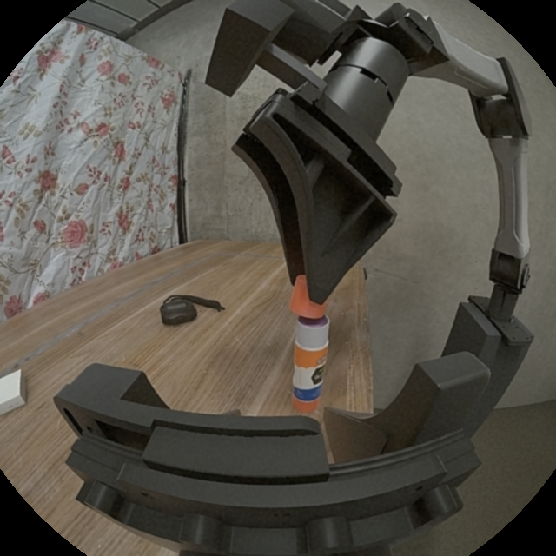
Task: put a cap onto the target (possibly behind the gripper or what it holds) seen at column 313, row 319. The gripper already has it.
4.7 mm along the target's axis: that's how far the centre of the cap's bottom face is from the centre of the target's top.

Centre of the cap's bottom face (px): x=306, y=310
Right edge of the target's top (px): x=329, y=320
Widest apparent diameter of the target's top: 33 px
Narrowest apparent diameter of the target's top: 16 px
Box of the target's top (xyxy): [297, 311, 329, 328]
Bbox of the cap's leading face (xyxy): [289, 303, 323, 318]
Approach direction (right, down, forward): [0.00, 0.94, 0.34]
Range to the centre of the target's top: 17.6 cm
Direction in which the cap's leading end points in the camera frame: [-0.21, 0.94, 0.26]
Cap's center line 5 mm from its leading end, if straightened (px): x=306, y=304
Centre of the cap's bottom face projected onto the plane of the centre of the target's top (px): x=305, y=315

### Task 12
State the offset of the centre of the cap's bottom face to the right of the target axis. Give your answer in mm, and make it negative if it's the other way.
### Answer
-5.9

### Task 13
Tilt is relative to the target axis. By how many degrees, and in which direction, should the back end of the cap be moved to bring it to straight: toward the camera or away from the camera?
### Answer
6°, toward the camera

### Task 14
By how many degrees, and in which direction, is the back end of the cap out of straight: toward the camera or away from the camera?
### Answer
6°, away from the camera

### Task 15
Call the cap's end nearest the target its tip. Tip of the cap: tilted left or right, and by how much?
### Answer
Left by 11°

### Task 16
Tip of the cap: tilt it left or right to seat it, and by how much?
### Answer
Right by 11°

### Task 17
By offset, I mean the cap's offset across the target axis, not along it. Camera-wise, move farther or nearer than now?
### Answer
Nearer

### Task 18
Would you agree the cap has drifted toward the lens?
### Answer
No
